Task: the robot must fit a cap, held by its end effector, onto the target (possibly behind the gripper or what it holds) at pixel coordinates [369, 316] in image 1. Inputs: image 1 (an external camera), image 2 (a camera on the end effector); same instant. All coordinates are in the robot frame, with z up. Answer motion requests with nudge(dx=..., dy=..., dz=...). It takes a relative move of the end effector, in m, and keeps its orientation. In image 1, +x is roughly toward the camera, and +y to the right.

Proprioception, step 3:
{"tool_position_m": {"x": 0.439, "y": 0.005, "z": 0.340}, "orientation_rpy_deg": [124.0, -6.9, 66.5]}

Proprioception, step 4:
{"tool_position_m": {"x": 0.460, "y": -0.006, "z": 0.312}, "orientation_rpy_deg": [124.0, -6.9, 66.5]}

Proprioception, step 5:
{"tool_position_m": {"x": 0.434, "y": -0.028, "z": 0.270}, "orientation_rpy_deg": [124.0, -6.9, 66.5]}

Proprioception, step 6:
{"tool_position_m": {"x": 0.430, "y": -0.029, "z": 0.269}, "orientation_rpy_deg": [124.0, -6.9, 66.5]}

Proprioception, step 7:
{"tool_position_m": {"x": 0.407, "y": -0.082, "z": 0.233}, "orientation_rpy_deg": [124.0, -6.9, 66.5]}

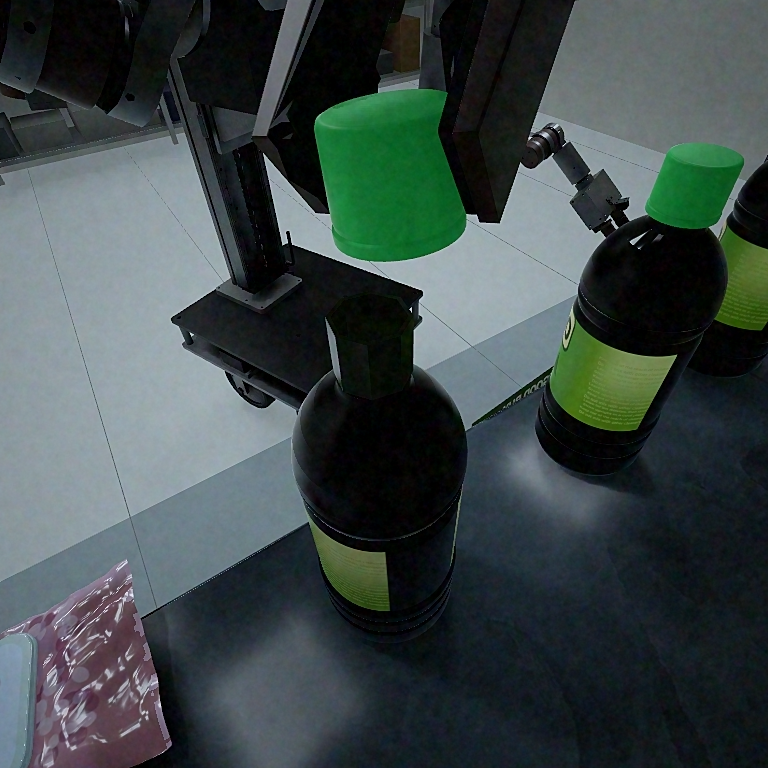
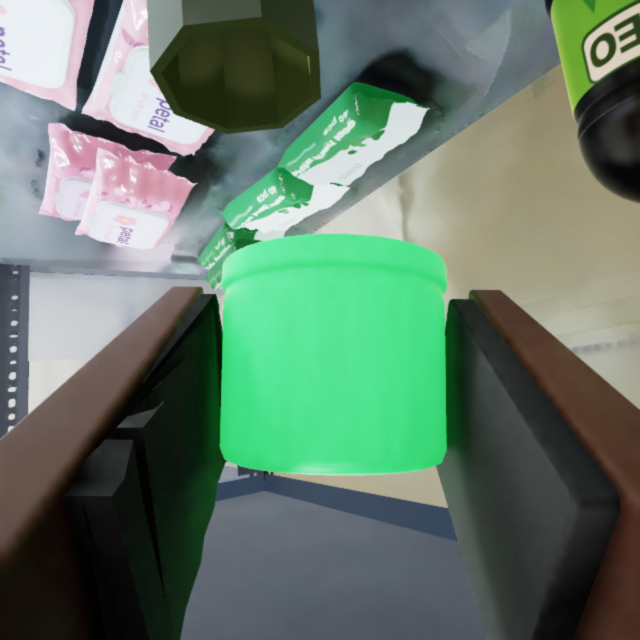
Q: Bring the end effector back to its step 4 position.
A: nudge(dx=0.053, dy=0.076, dz=0.079)
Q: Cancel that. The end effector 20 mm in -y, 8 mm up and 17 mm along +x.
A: nudge(dx=0.017, dy=-0.020, dz=0.008)
